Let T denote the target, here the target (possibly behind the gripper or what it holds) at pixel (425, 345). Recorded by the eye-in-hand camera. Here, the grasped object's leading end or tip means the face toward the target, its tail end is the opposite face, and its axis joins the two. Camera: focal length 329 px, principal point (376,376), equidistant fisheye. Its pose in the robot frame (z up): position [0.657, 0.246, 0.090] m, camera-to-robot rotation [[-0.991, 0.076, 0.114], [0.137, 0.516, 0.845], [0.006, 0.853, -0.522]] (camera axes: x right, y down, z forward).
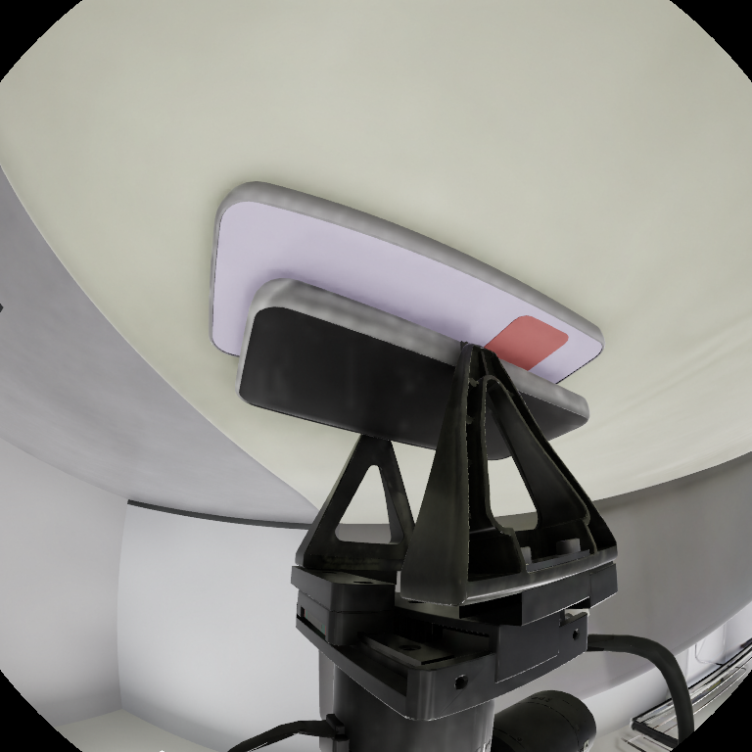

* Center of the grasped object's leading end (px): (426,392)
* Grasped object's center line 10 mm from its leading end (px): (426,413)
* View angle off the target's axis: 53.7°
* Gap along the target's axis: 7.0 mm
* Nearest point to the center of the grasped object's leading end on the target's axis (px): (427,360)
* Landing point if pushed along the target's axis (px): (425,378)
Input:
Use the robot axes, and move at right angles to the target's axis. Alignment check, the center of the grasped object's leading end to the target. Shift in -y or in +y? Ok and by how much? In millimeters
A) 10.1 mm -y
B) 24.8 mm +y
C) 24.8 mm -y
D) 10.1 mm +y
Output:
C
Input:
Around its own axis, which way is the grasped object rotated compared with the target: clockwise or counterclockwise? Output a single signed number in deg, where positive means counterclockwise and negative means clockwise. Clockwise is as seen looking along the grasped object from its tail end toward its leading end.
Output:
-1.8
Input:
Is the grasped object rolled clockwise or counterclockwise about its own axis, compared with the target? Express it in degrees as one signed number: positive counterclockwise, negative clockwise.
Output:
-1.8
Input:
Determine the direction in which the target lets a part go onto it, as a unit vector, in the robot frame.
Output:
[0.00, 0.00, -1.00]
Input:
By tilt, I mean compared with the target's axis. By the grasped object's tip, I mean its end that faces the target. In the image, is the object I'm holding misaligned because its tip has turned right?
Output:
Yes
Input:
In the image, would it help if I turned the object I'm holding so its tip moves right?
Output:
No
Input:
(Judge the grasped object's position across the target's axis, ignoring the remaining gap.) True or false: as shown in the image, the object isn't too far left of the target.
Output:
False
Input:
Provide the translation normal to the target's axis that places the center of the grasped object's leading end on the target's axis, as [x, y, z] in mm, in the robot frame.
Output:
[-0.4, -24.8, 0.0]
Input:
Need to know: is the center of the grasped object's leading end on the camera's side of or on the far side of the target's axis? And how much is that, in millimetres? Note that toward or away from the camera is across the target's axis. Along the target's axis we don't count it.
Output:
24.8 mm to the far side
